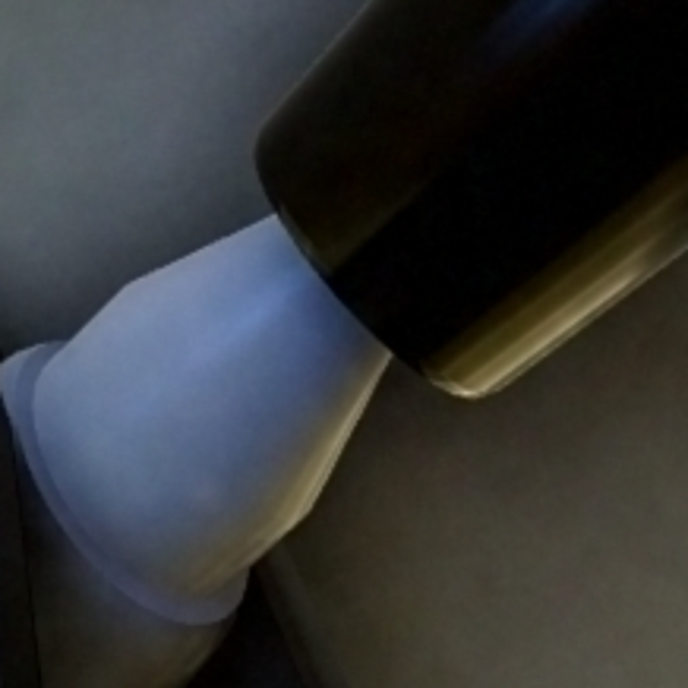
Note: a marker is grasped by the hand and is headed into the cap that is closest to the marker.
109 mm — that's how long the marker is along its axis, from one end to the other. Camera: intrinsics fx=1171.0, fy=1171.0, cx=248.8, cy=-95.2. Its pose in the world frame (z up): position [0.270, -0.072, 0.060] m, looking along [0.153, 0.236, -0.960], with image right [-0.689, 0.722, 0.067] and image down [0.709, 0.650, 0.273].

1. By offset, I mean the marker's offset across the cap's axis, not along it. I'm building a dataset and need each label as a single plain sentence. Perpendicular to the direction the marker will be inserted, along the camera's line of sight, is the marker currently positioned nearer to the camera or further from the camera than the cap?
It is positioned further from the camera.
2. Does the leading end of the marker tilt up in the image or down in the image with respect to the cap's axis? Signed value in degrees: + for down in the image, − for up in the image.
-1
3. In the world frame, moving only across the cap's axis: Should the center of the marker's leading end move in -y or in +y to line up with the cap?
-y
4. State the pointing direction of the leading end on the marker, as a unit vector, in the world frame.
[-1.00, 0.00, -0.01]
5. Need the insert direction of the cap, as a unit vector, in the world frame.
[-1.00, 0.00, 0.00]
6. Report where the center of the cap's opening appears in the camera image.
(371, 255)
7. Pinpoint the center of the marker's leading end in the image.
(351, 263)
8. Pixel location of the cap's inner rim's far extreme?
(398, 228)
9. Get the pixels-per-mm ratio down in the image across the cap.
21.3
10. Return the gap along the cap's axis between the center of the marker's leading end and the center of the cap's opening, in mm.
1.6 mm
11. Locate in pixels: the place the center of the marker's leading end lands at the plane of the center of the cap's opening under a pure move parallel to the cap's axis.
(374, 241)
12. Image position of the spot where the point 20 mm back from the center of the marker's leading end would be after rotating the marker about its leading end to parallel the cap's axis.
(89, 509)
